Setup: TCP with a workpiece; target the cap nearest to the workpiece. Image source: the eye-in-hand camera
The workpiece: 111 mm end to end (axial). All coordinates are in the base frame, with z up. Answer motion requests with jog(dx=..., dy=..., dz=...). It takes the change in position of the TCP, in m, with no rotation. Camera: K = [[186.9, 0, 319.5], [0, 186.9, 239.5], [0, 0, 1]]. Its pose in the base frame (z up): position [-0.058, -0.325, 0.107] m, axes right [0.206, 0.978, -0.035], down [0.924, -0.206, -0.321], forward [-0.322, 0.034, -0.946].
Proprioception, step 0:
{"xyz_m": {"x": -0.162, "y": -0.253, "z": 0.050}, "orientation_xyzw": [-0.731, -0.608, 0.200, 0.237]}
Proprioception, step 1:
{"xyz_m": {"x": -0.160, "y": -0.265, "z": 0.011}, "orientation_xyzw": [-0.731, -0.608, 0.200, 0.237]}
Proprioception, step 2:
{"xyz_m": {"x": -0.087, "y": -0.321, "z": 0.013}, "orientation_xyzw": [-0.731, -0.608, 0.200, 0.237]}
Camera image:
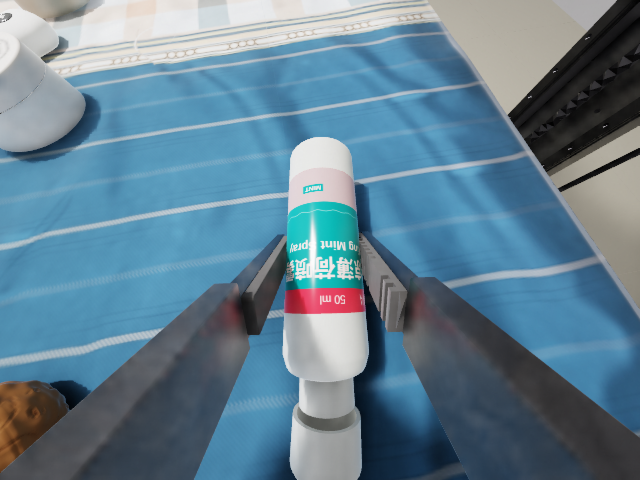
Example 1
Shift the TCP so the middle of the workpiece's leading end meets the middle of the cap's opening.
jog(dx=0.003, dy=-0.001, dz=0.000)

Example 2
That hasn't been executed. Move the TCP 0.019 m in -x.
jog(dx=-0.019, dy=0.000, dz=0.000)

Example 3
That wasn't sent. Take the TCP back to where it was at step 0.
jog(dx=-0.075, dy=0.068, dz=0.037)
